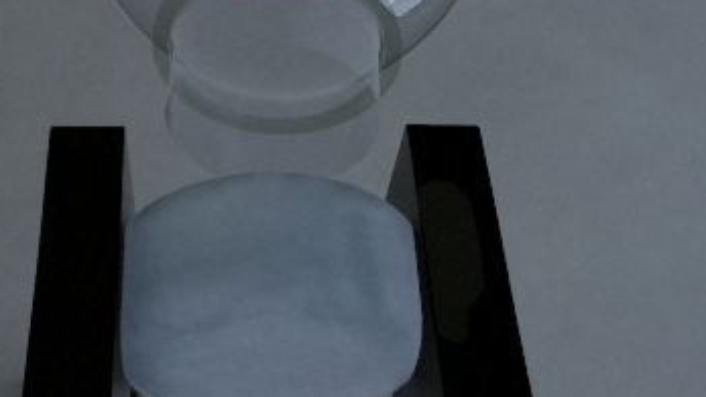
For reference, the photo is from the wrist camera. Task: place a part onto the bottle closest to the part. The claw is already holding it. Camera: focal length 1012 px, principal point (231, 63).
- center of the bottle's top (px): (272, 121)
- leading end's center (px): (266, 252)
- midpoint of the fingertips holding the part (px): (262, 188)
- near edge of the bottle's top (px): (276, 42)
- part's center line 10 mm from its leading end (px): (269, 353)
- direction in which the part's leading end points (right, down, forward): [-0.01, -0.77, 0.64]
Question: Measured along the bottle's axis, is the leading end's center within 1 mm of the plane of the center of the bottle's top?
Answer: no
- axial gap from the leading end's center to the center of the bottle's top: 14.8 mm
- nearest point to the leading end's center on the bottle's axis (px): (266, 239)
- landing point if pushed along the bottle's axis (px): (272, 134)
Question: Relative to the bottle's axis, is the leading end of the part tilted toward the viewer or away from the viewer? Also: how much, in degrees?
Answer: toward, 5°
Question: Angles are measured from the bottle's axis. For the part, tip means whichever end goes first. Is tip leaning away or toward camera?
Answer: toward
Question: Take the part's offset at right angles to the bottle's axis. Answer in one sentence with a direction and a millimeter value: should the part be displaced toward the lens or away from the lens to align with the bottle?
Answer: It should be displaced 2.0 mm toward the lens.
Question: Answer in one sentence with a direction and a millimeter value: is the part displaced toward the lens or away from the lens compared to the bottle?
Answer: It is displaced 2.0 mm away from the lens.
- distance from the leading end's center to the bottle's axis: 2.1 mm
